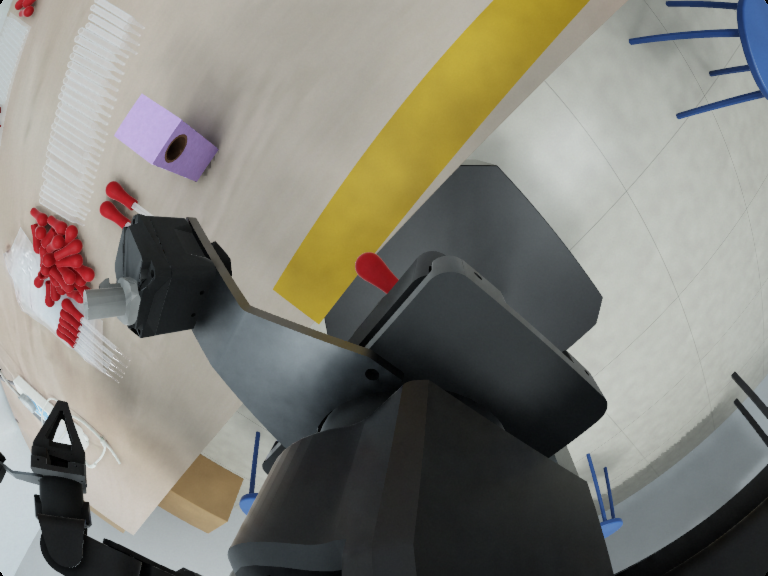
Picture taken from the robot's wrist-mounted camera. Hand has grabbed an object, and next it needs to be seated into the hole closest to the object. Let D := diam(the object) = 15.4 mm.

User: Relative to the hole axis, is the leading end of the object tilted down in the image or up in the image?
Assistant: Up

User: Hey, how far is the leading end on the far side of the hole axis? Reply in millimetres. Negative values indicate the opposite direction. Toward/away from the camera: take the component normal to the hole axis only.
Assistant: -0.6

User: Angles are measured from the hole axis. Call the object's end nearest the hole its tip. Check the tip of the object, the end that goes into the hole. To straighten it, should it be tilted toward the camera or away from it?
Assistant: Toward the camera

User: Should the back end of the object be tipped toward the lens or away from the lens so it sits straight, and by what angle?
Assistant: Away from the lens, 18°
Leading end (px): (358, 257)
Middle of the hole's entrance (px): (176, 148)
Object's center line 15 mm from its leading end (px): (378, 274)
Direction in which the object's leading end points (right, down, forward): [-0.75, -0.65, 0.08]
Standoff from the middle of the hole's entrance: 128.0 mm
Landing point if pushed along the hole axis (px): (184, 136)
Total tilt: 19 deg
